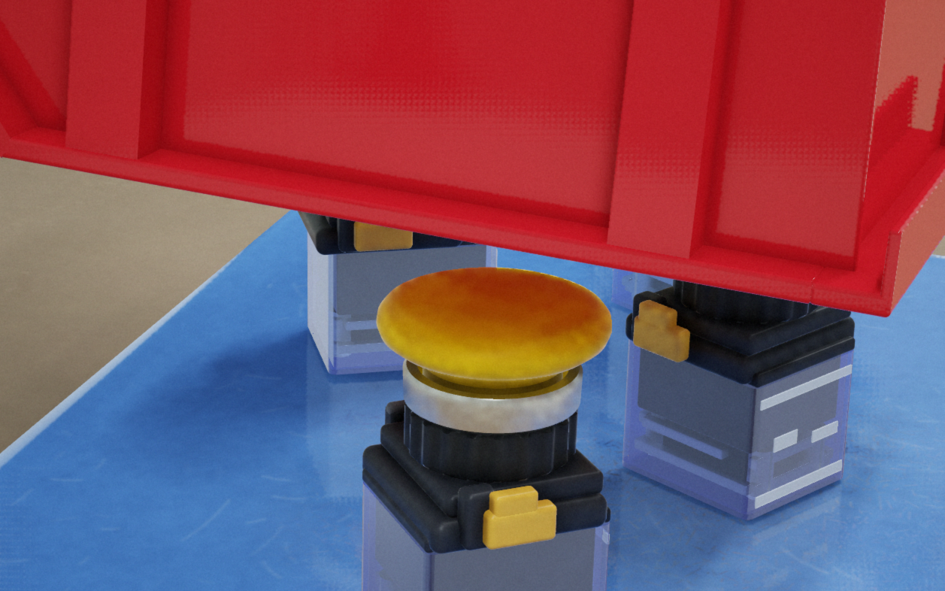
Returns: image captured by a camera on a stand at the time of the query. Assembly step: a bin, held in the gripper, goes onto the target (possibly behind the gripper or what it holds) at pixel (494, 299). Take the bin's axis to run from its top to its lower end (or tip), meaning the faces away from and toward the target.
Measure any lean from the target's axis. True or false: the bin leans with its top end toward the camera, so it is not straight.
False
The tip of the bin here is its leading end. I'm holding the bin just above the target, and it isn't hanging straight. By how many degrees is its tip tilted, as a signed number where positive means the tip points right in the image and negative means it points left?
-4°
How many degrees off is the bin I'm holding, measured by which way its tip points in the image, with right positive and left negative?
-4°
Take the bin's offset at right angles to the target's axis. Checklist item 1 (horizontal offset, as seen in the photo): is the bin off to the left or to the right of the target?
Right
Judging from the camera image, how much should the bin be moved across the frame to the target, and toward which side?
5.3 mm toward the left
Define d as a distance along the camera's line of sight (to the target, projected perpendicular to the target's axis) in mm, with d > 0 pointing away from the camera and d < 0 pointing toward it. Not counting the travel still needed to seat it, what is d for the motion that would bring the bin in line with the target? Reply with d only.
-8.2
